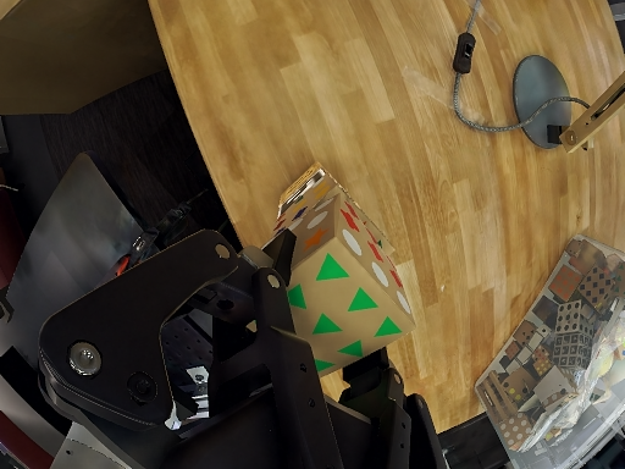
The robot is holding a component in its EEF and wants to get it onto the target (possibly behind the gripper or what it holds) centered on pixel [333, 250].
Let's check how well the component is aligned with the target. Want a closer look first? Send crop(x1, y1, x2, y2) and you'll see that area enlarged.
crop(180, 100, 450, 370)
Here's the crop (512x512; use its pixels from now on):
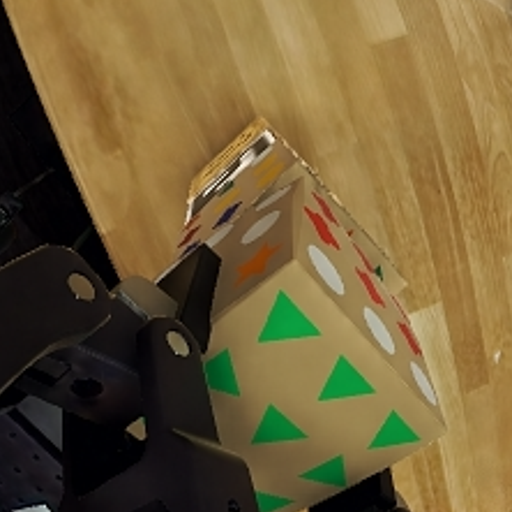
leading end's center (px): x=280, y=297
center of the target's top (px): x=291, y=285
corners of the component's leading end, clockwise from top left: x=151, y=278, x=300, y=170, x=406, y=313, x=263, y=396
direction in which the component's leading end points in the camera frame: [0.06, -0.43, 0.90]
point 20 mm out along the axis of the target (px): x=300, y=312
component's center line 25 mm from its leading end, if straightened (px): x=291, y=335
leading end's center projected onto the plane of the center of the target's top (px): x=278, y=287
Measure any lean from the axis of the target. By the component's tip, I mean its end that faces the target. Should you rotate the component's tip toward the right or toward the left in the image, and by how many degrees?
Toward the left, 8°
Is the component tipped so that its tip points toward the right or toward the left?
Its tip points toward the right.
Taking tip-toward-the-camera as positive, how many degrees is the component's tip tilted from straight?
4 degrees
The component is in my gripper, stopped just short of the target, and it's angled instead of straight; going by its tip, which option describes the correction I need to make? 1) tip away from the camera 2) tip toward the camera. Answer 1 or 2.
1
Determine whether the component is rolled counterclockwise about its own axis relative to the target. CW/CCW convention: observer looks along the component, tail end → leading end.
no
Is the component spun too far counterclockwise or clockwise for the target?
Clockwise
